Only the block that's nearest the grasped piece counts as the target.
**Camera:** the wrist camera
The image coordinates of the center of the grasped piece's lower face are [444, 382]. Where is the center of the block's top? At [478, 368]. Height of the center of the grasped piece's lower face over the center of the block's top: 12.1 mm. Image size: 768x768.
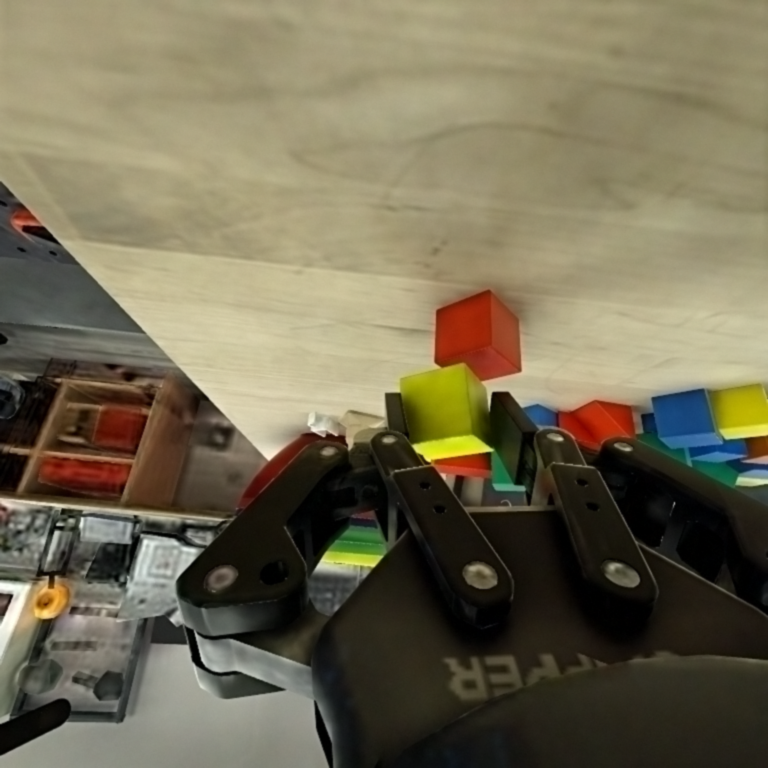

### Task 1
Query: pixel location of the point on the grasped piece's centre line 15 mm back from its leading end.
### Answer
[447, 415]

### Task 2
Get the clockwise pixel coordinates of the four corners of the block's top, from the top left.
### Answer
[432, 363], [491, 346], [522, 372], [467, 385]

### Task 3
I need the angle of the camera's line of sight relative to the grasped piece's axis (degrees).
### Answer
67

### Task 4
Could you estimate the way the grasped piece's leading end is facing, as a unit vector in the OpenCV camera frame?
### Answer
[-0.02, -0.92, 0.40]

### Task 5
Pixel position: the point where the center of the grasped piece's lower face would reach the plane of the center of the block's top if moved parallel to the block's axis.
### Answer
[444, 357]

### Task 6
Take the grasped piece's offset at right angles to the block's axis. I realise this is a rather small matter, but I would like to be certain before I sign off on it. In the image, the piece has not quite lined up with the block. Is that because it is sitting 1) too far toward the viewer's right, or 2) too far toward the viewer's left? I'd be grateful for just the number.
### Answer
2

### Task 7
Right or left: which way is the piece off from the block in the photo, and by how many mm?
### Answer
Left, 15 mm

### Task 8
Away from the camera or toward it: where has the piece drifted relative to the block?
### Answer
Toward it

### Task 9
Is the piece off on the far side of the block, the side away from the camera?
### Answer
No

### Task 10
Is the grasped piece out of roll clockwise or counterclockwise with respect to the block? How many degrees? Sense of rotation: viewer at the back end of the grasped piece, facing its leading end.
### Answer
12° clockwise

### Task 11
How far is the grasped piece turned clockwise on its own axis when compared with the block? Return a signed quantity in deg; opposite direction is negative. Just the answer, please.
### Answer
+12

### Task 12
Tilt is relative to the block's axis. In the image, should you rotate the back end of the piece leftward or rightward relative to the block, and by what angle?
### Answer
Leftward, 6°

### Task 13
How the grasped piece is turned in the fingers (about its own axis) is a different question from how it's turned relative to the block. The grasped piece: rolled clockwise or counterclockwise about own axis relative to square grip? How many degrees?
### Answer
31° counterclockwise
